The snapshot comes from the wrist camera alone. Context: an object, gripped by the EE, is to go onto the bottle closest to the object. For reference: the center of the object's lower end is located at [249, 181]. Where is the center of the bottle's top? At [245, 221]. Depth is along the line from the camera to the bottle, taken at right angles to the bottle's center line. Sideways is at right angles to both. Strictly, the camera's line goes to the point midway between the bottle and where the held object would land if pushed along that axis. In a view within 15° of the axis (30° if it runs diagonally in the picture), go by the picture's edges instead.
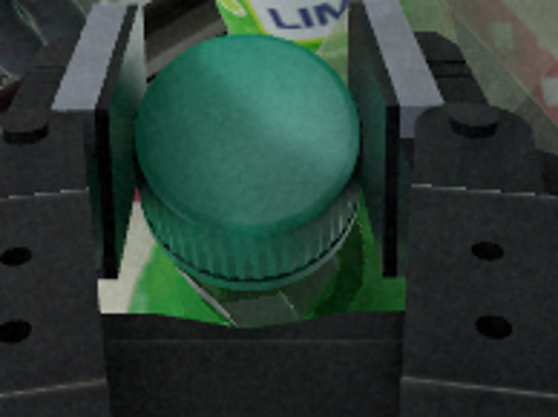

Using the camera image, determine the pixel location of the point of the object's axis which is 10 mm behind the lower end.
[247, 148]

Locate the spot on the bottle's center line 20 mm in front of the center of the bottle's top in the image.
[211, 168]

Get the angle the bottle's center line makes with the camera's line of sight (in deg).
26

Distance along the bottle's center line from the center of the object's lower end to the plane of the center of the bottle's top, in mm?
19.0 mm

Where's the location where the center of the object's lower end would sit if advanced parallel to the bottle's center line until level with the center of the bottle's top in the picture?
[278, 231]

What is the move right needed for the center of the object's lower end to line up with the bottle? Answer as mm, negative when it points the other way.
-3.6

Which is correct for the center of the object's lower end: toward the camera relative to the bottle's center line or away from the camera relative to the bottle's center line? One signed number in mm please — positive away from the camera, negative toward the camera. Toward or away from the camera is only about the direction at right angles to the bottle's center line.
-4.4

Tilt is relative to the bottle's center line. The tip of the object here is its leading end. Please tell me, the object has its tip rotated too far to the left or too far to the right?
Too far to the left.

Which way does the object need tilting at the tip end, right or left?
Right
